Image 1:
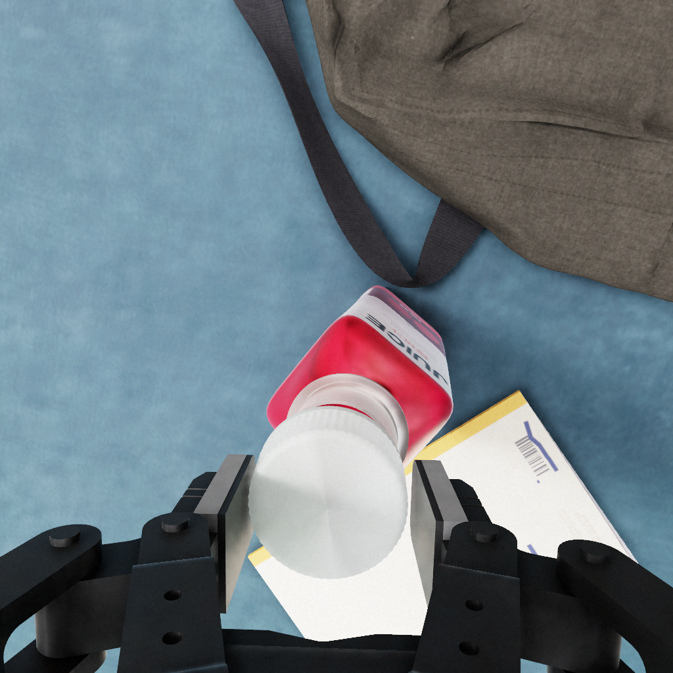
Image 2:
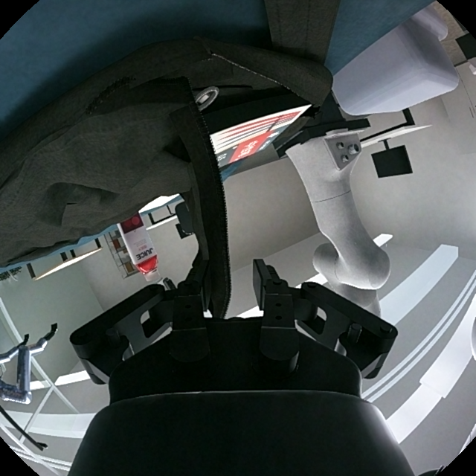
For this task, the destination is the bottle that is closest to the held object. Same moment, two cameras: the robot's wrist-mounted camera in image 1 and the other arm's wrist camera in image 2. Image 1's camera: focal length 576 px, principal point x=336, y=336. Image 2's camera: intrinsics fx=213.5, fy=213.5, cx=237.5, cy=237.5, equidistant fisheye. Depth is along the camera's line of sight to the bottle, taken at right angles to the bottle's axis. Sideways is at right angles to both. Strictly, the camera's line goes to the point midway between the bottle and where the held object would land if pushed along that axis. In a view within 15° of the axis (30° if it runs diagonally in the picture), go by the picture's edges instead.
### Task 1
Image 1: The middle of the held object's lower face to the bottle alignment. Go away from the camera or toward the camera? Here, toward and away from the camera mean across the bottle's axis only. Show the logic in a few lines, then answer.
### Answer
Image 1: leading end at x=330, y=476, bottle at x=336, y=457
Image 2: leading end at x=155, y=281, bottle at x=153, y=278
Let g be the gap along the axis, d the offset away from image 1's camera, and s the offset to the right in image 1
s ≈ 0.3 mm
In image 1 it looks 5.5 mm out along the axis: 0.4 g + 0.92 d = 5.5
In image 2 it looks 9.2 mm out along the axis: 0.98 g - 0.18 d + 0.03 s = 9.2
Solving: g = 9.7 mm, d = 1.8 mm
So: Toward

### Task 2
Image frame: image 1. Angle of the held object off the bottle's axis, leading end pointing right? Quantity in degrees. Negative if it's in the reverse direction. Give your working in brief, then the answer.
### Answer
Leading end at x=330, y=476
10 mm back along its center line: x=329, y=492
If it were straight, that would be at x=324, y=491
The difference has a component of 4.7 px right
At about 3.84 px/mm, that's 4.7 / 3.84 = 1.2 mm
Its back end leans asin(1.2 / 10) = 7° that way, so its leading end points left
So: -7
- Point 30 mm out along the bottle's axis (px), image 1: x=318, y=503
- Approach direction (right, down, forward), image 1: [0.15, -0.17, 0.97]
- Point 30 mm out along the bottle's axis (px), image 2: x=158, y=288
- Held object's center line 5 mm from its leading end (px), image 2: x=156, y=283
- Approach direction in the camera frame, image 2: [-0.36, -0.92, -0.17]
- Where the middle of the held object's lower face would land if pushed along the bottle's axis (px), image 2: x=153, y=277
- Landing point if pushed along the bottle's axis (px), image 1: x=335, y=462
